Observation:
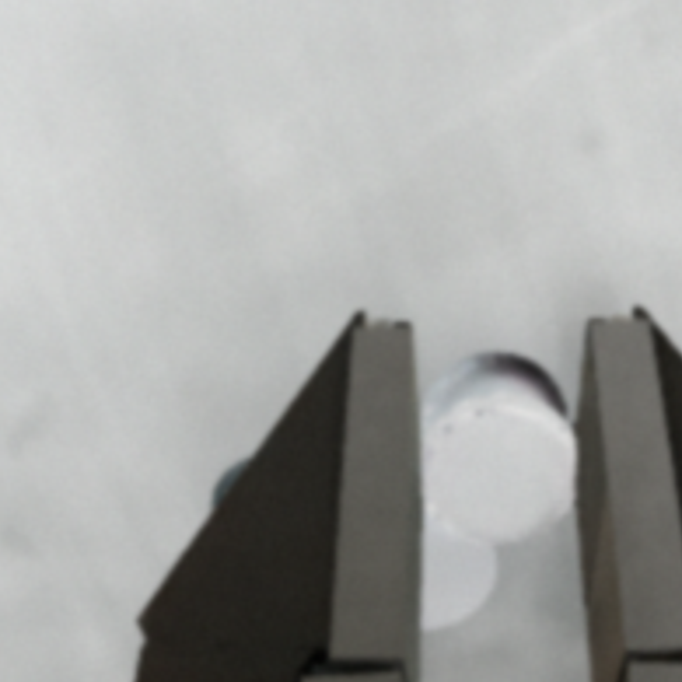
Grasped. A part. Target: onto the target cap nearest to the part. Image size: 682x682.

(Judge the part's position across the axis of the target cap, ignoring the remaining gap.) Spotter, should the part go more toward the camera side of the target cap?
No
